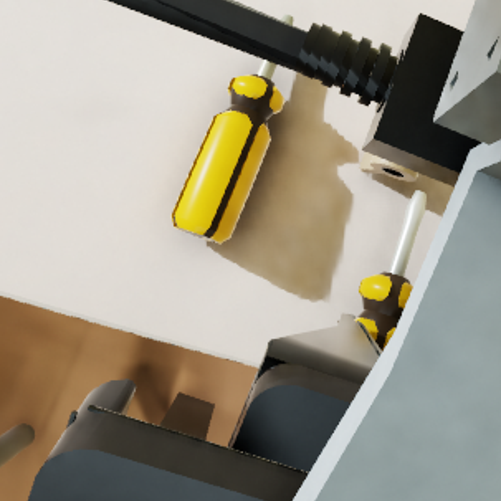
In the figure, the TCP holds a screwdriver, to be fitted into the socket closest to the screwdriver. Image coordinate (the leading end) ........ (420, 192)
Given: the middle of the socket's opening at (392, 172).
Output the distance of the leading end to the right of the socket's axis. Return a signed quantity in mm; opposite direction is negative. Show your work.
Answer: Leading end at (420, 192), socket at (392, 172)
Gap along the axis ≈ 3.3 mm
Pushed straight in, it lands at (424, 181)
Its miss has a component of 33.1 px to the right
Scale that way ≈ 3.52 px/mm
Offset = 33.1 / 3.52 = 9.4 mm
So: 9.4
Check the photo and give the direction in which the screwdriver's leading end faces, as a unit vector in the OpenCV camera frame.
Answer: [0.29, -0.89, 0.34]
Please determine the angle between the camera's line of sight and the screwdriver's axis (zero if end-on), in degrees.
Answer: 73
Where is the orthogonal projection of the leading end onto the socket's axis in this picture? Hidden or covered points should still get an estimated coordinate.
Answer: (389, 183)
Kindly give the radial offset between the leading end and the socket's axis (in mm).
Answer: 9.6
